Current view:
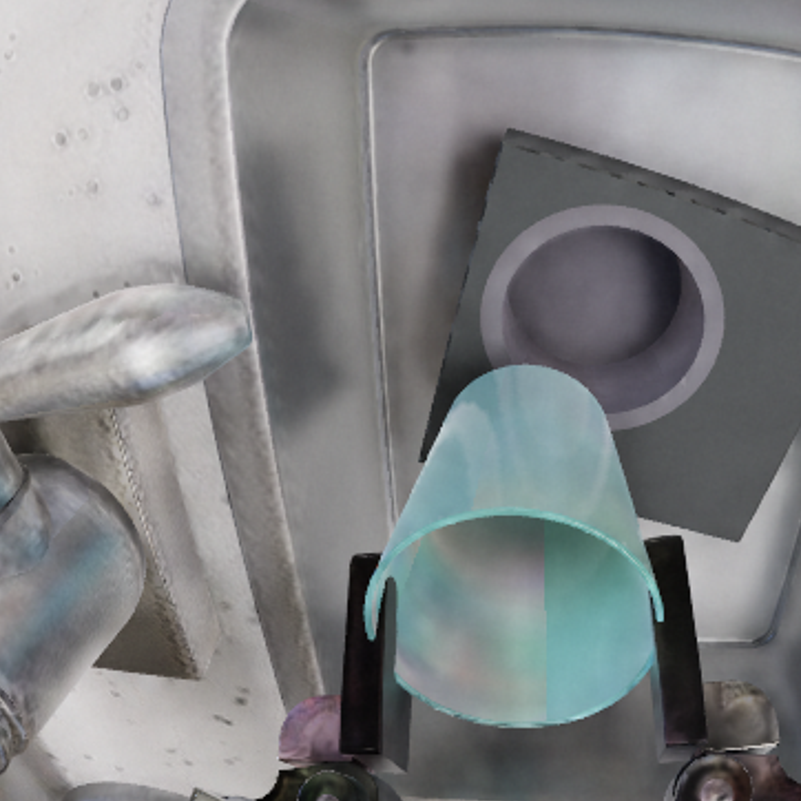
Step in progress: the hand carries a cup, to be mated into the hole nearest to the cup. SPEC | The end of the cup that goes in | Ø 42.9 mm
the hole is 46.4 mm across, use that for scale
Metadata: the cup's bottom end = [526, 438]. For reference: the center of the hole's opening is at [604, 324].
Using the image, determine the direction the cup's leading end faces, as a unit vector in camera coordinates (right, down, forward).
[0.05, -0.55, 0.84]

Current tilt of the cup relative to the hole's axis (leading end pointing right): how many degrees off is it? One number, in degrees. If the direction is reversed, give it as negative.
0

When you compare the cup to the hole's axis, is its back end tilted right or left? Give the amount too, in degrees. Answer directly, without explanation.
0°

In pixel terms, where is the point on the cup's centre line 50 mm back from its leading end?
[520, 569]

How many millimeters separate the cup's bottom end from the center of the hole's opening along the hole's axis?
5.6 mm

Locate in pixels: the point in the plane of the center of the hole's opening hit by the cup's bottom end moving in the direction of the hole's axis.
[527, 427]

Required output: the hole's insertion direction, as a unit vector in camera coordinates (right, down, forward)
[0.04, -0.57, 0.82]

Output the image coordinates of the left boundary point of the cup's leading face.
[445, 444]

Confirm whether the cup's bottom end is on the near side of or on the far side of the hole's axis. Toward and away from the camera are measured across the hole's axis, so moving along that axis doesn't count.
far side

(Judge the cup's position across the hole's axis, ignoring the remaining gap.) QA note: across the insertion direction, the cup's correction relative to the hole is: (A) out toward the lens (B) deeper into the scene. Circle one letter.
A
